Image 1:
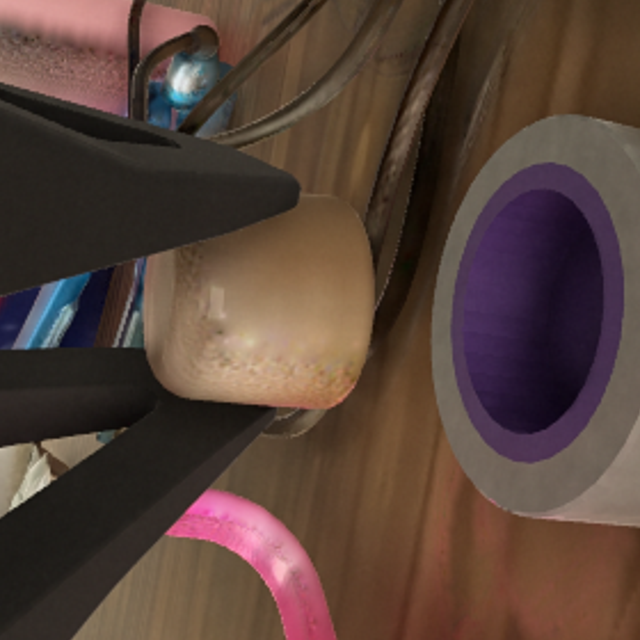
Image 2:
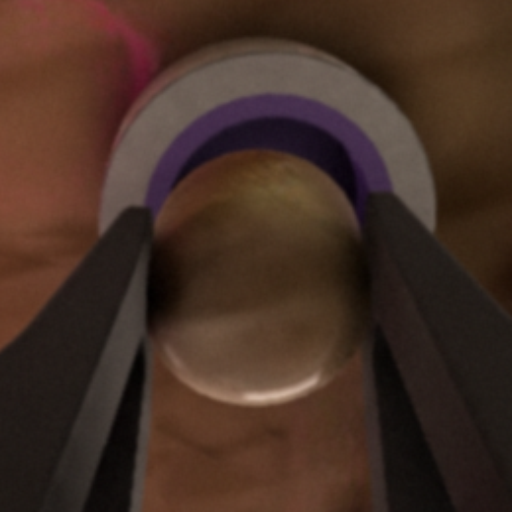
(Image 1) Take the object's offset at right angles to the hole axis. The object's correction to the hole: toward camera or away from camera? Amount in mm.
Toward camera, 4.0 mm.
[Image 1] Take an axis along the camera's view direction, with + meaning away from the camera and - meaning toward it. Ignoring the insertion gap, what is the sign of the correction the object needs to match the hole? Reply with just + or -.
-
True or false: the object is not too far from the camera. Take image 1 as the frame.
False
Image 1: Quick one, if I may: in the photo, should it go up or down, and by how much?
Up, 2.8 mm
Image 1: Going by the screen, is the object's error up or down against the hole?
The error is down on the screen.
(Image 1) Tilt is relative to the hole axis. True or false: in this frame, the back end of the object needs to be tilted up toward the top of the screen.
True
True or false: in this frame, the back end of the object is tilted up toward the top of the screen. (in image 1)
False
